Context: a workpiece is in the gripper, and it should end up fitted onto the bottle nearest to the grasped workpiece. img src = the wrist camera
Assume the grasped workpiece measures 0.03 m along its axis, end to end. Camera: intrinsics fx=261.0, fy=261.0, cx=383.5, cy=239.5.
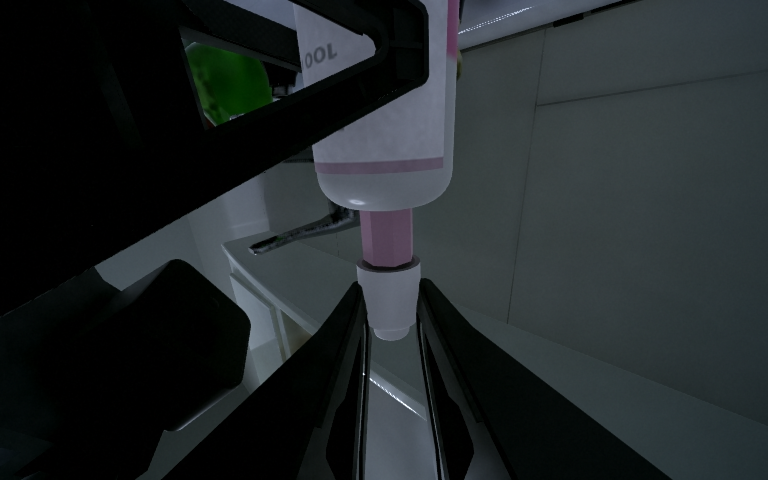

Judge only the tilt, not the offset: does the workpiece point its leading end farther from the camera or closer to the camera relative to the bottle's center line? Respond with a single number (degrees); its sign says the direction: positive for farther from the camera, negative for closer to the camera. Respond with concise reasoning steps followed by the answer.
Leading end at x=388, y=260
20 mm back along its center line: x=390, y=309
If it were straight, that would be at x=390, y=306
The difference has a component of 2.7 px closer to the camera
At about 1.48 px/mm, that's 2.7 / 1.48 = 1.8 mm
Its back end leans asin(1.8 / 20) = 5° that way, so its leading end points farther from the camera
So: 5
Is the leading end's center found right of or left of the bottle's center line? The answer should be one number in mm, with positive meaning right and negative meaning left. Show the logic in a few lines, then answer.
Leading end at x=388, y=260, bottle at x=388, y=256
Gap along the axis ≈ 1.8 mm
Pushed straight on, it lands at x=388, y=256
Its miss has a component of 0.7 px left
Scale that way ≈ 2.71 px/mm
Offset = 0.7 / 2.71 = 0.3 mm
So: -0.3
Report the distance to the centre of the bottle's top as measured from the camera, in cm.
9.7 cm
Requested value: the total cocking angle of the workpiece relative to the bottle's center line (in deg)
5
